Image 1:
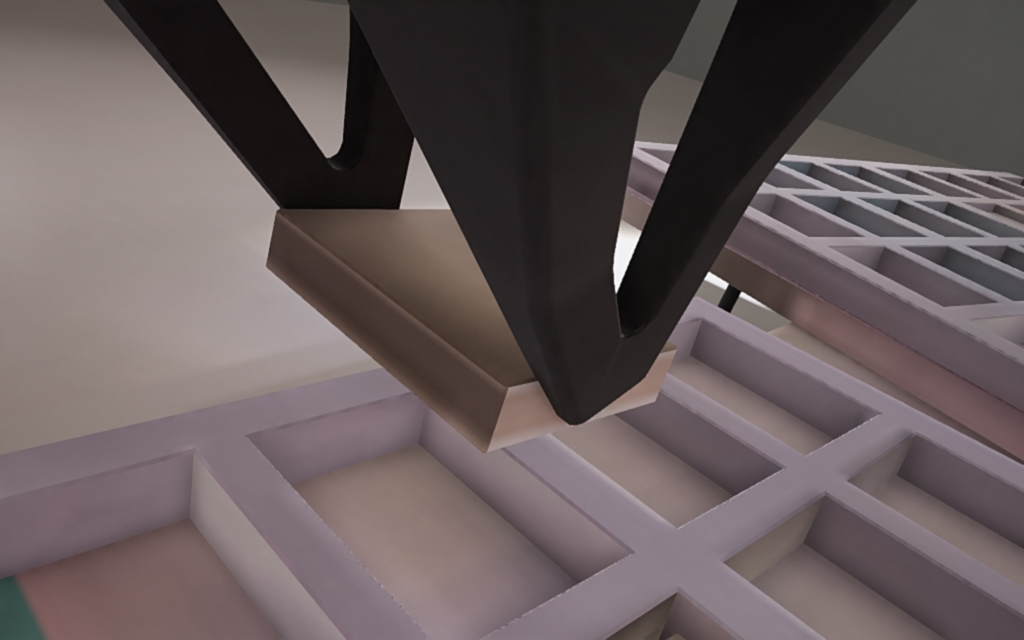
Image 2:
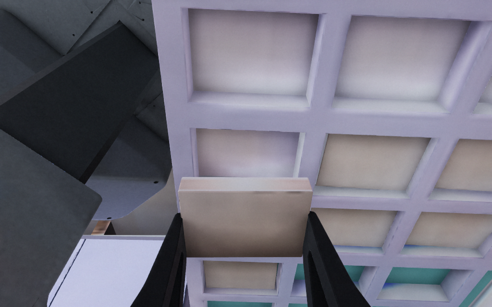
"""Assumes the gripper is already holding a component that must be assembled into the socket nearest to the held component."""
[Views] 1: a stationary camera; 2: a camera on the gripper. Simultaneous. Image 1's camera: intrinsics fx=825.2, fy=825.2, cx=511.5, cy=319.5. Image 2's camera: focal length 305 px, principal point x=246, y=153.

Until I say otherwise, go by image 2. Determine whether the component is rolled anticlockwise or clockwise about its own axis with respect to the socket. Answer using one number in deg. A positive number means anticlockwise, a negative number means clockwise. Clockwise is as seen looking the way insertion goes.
+1
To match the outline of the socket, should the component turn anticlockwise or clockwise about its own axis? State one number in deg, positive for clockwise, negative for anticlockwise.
+1
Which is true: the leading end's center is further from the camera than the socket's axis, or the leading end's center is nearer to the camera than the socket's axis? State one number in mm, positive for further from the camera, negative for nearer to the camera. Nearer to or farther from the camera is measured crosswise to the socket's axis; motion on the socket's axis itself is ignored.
+2.4
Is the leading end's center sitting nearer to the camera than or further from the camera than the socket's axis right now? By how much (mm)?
further, 2.4 mm
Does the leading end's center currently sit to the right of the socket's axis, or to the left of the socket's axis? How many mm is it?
left, 0.4 mm
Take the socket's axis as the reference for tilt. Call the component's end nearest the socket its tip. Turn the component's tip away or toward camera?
toward
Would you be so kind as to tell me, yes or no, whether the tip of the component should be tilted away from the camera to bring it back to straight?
No
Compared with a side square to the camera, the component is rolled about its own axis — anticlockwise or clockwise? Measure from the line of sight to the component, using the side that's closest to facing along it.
clockwise
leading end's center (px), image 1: x=457, y=334
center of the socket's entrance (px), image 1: x=436, y=493
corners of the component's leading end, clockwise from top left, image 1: x=263, y=267, x=441, y=257, x=655, y=403, x=483, y=455
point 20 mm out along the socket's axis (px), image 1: x=457, y=395
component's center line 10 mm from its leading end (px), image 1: x=475, y=276
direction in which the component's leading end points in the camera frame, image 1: [-0.29, 0.88, 0.38]
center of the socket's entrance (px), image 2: x=246, y=164
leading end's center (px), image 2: x=244, y=211
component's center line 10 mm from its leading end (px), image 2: x=245, y=227
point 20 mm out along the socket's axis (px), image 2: x=246, y=189
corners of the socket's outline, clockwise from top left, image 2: x=190, y=127, x=306, y=132, x=295, y=195, x=195, y=191
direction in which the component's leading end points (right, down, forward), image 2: [-0.02, -0.51, 0.86]
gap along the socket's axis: 31.5 mm
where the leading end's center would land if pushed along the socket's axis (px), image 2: x=245, y=167
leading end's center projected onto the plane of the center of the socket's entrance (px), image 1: x=423, y=497
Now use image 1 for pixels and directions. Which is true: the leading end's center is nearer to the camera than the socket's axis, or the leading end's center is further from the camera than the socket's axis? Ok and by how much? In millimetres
nearer, 1.5 mm
